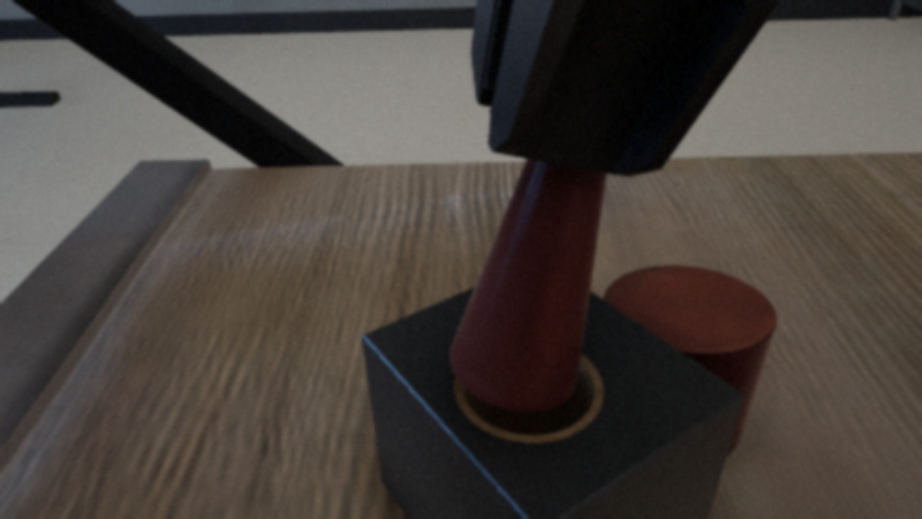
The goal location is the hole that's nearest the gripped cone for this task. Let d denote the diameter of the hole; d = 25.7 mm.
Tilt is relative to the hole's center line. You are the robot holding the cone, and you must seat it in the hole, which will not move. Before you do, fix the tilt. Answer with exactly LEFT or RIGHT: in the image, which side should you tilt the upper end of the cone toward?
LEFT
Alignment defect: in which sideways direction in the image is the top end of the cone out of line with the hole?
Right
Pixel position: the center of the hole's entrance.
(528, 384)
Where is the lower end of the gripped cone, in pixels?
(513, 365)
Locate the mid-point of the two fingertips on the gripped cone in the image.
(547, 133)
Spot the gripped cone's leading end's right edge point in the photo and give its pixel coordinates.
(576, 377)
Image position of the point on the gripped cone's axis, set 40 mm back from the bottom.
(563, 177)
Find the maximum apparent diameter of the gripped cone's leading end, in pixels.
130 px
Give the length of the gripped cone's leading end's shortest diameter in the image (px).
83 px
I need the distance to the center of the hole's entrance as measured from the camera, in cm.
13.2 cm
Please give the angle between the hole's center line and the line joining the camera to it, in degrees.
45.8°
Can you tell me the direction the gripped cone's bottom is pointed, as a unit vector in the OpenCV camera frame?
[-0.16, 0.83, 0.53]
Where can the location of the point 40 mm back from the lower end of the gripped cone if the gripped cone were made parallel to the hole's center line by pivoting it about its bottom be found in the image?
(517, 177)
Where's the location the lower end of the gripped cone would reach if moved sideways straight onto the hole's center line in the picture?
(529, 365)
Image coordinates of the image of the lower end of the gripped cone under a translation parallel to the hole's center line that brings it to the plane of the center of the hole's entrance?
(512, 384)
